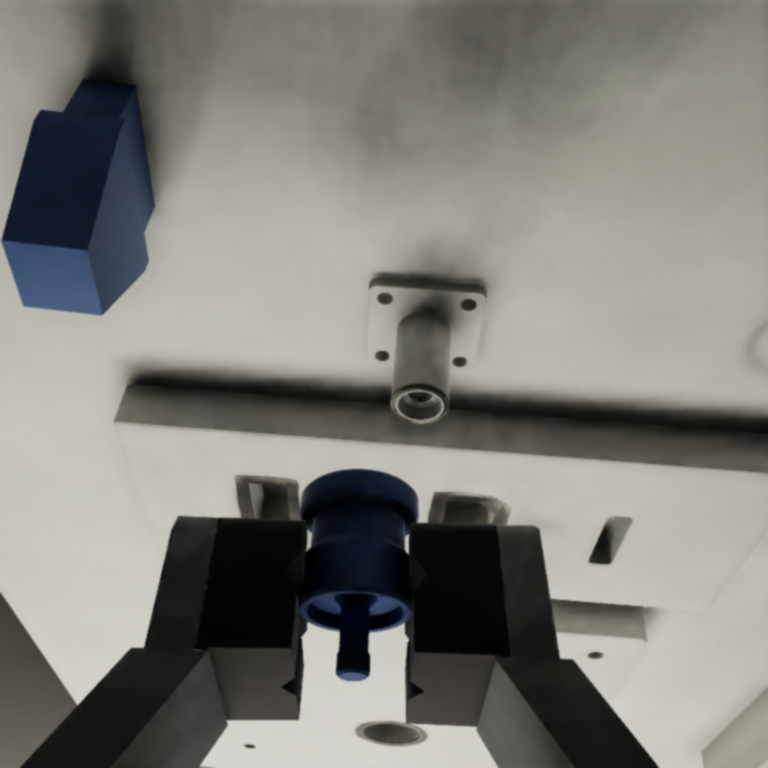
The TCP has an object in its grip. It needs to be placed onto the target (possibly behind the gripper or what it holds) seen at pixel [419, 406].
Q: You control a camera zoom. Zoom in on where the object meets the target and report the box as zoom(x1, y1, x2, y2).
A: zoom(150, 300, 600, 750)
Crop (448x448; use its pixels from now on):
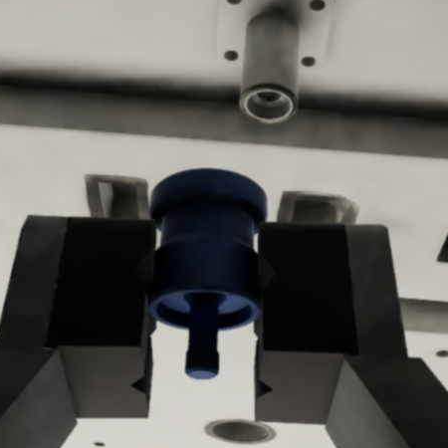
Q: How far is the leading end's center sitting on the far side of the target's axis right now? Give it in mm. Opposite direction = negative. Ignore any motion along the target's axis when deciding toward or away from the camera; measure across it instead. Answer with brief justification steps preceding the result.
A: Leading end at (209, 196), target at (268, 105)
Gap along the axis ≈ 17.3 mm
Pushed straight on, it lands at (220, 93)
Its miss has a component of 8.7 px nearer to the camera
Scale that way ≈ 4.55 px/mm
Offset = 8.7 / 4.55 = 1.9 mm
Answer: -1.9
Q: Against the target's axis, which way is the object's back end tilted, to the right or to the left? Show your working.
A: Leading end at (209, 196)
20 mm back along its center line: (202, 353)
If it were straight, that would be at (192, 348)
The difference has a component of 10.2 px to the right
At about 8.99 px/mm, that's 10.2 / 8.99 = 1.1 mm
Its back end leans asin(1.1 / 20) = 3° that way, so its leading end points to the left
Answer: Right
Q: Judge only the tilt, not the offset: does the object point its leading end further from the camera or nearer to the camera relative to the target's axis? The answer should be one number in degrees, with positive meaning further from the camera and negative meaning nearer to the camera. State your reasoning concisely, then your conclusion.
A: If it were straight, the object would be seen about 57° from end-on
It's seen about 61° from end-on
Its back end leans 61 - 57 = 4° further from the camera, so its leading end points nearer to the camera
Answer: -4
